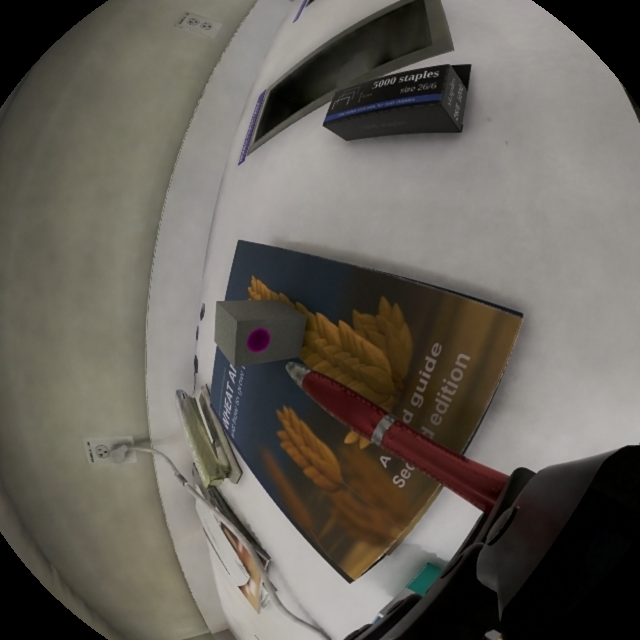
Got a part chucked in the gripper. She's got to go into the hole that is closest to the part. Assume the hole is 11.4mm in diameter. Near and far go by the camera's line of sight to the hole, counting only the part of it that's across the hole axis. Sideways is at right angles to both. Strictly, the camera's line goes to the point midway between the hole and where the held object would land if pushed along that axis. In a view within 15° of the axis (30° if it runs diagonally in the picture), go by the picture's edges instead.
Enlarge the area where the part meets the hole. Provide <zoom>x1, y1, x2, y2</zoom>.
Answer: <zoom>200, 270, 350, 420</zoom>
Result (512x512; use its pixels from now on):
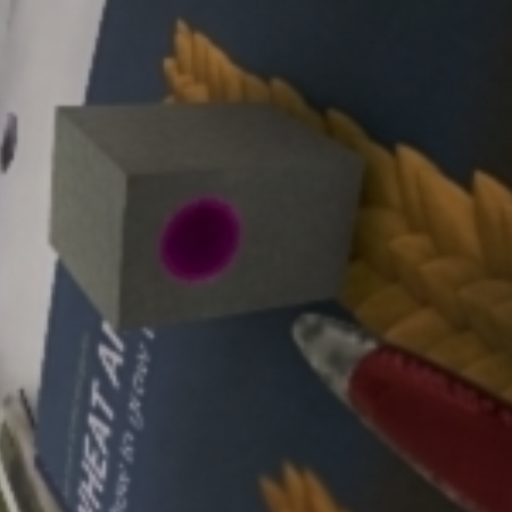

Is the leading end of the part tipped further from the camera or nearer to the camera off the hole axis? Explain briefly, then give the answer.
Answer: Leading end at (303, 326)
30 mm back along its center line: (460, 435)
If it were straight, that would be at (445, 446)
The difference has a component of 5.0 px further from the camera
At about 4.81 px/mm, that's 5.0 / 4.81 = 1.0 mm
Its rear end leans asin(1.0 / 30) = 2° that way, so its leading end points nearer to the camera
=> Nearer

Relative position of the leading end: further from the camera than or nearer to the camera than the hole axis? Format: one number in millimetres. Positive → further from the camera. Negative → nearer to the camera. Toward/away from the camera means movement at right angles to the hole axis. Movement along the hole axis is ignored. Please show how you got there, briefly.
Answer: Leading end at (303, 326), hole at (201, 240)
Gap along the axis ≈ 25.1 mm
Pushed straight in, it lands at (217, 250)
Its miss has a component of 19.2 px further from the camera
Scale that way ≈ 5.18 px/mm
Offset = 19.2 / 5.18 = 3.7 mm
=> +3.7

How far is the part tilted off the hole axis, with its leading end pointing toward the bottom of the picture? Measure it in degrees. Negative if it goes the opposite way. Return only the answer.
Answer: +4
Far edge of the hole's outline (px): (222, 260)
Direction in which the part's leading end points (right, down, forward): [-0.67, -0.31, 0.67]
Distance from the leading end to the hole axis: 3.7 mm
